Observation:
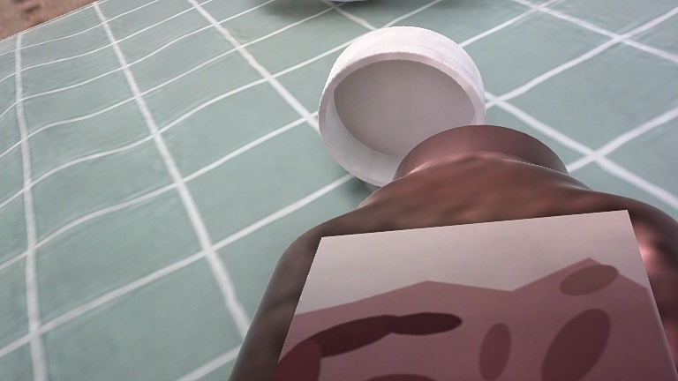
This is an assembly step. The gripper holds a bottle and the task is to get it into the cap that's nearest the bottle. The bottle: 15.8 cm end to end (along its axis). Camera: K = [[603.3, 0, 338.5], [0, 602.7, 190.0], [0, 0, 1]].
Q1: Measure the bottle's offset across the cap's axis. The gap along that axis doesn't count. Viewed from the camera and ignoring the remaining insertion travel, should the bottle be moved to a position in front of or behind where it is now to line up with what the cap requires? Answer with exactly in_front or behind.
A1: behind

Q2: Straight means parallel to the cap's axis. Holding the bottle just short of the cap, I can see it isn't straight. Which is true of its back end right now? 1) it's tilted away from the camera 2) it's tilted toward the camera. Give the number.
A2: 2

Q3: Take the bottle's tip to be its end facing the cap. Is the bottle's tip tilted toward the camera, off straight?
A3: No.

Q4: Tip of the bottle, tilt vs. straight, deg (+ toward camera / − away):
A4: -6.2°

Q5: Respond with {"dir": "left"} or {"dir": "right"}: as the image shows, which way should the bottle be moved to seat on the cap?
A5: {"dir": "left"}

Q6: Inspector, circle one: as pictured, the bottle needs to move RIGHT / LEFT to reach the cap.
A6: Left

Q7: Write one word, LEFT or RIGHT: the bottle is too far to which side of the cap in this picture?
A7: RIGHT
